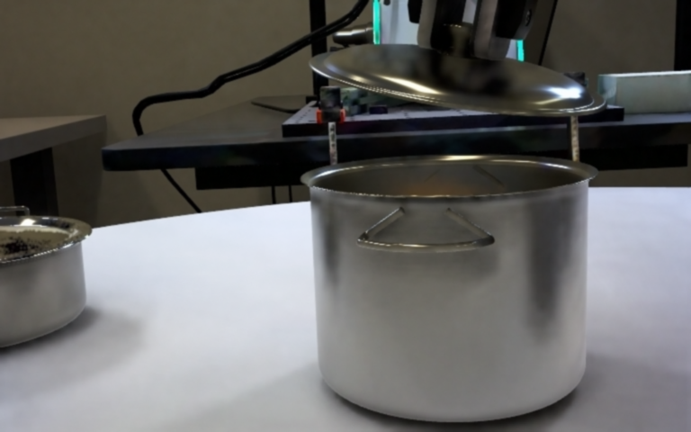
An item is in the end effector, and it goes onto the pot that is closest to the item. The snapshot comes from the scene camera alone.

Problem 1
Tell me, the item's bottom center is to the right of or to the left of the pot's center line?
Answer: Right

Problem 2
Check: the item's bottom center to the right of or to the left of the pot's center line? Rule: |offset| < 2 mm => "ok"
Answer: Right

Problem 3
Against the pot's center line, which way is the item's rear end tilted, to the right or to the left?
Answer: Right

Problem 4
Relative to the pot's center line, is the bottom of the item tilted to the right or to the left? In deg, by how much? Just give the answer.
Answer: 10 degrees left

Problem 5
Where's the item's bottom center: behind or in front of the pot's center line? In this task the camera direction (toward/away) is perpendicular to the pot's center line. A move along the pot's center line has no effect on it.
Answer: Behind

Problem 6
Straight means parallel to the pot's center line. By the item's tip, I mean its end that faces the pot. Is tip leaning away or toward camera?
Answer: away

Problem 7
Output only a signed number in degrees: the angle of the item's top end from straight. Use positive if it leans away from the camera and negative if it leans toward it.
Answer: -7

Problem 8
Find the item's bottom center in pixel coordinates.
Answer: [455, 80]

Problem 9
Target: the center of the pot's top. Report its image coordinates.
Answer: [446, 171]

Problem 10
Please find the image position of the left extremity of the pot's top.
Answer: [301, 174]

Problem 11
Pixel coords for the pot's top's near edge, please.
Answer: [445, 196]

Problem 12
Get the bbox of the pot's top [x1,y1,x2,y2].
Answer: [299, 154, 597, 196]

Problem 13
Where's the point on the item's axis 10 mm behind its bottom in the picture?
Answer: [460, 50]

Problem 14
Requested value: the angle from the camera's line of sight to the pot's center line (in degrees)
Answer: 82

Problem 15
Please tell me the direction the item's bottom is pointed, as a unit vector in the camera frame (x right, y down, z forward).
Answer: [-0.11, 0.94, 0.33]

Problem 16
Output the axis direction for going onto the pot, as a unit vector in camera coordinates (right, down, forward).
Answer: [0.04, 0.98, 0.19]

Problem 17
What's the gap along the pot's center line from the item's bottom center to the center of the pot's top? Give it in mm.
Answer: 28.8 mm

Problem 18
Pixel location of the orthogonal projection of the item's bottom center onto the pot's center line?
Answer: [444, 81]

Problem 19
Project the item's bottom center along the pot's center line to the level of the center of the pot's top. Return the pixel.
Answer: [456, 168]
